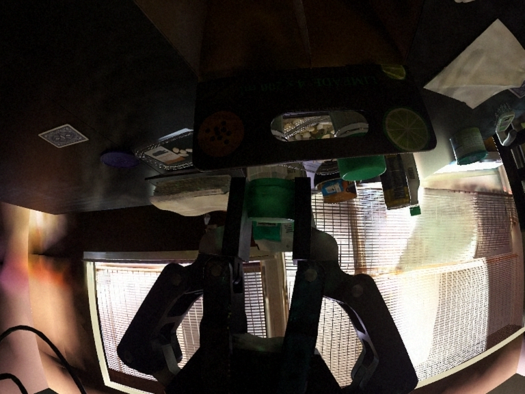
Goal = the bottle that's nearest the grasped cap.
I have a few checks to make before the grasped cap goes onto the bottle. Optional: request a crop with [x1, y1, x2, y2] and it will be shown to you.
[220, 150, 320, 250]
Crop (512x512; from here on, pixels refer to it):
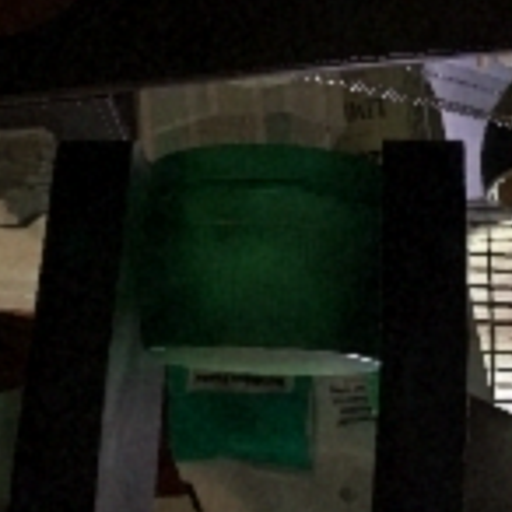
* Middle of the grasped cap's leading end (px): (272, 178)
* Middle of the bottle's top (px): (240, 142)
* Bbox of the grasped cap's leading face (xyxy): [146, 141, 399, 208]
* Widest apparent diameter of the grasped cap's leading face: 254 px
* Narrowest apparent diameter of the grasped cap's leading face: 66 px
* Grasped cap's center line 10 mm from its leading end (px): (268, 278)
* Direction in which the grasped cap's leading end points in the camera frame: [0.05, -0.98, 0.21]
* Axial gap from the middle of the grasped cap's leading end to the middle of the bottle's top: 3.5 mm
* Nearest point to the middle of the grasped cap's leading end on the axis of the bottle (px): (243, 175)
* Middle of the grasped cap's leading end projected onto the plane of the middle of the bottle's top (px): (269, 145)
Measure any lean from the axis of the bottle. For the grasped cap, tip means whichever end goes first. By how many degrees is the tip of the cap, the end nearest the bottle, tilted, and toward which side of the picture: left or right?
7° to the right
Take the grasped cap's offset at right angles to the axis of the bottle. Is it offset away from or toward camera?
Away
